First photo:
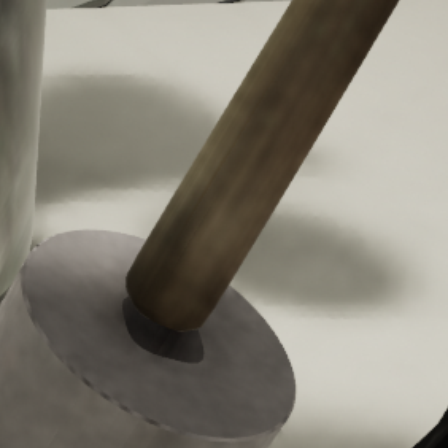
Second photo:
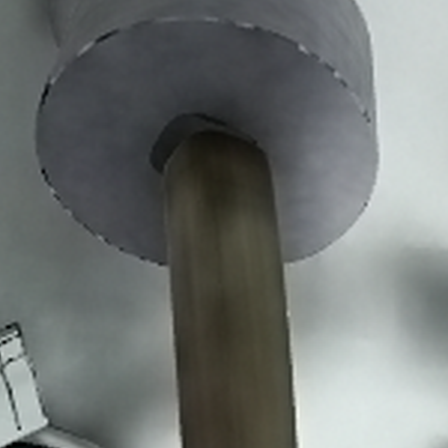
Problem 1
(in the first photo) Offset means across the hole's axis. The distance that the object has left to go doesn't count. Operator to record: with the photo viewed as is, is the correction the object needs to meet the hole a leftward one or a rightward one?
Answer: Rightward
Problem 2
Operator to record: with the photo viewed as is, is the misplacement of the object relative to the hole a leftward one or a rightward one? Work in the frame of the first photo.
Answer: Leftward
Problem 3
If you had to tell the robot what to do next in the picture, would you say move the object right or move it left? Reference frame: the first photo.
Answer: I'd say move it right.
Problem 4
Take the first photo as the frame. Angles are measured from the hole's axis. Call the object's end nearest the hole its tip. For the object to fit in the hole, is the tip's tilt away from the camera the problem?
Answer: No
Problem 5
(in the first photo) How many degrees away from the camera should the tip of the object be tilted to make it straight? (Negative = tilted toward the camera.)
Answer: 11.4°
